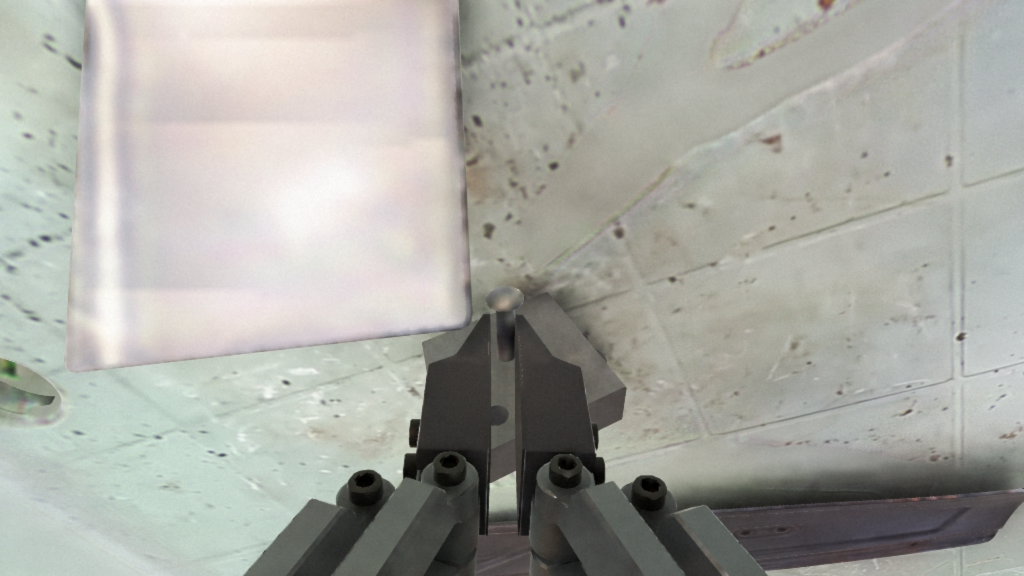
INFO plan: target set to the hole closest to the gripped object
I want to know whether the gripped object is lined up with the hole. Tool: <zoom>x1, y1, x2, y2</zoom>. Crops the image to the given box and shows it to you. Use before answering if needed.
<zoom>390, 260, 630, 500</zoom>
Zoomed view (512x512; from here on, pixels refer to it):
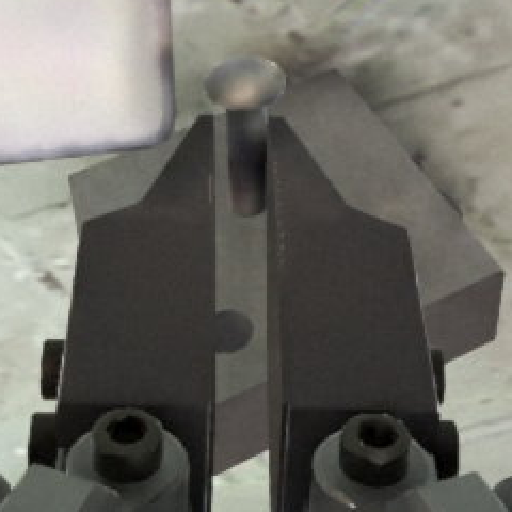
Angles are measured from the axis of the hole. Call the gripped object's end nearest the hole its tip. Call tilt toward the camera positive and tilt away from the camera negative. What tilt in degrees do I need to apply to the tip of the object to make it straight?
-9°
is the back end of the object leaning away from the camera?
yes
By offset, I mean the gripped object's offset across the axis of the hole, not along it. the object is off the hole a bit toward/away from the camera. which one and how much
toward, 1.6 mm
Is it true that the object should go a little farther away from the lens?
Yes
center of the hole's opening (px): [226, 331]
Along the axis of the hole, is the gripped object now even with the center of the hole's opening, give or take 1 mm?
no
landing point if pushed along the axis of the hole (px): [254, 340]
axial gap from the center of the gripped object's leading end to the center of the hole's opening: 27.4 mm
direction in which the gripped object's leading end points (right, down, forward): [0.02, 0.81, 0.58]
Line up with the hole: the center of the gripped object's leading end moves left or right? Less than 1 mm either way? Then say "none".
left
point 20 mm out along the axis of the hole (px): [220, 235]
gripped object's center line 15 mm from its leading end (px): [246, 105]
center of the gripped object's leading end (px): [248, 205]
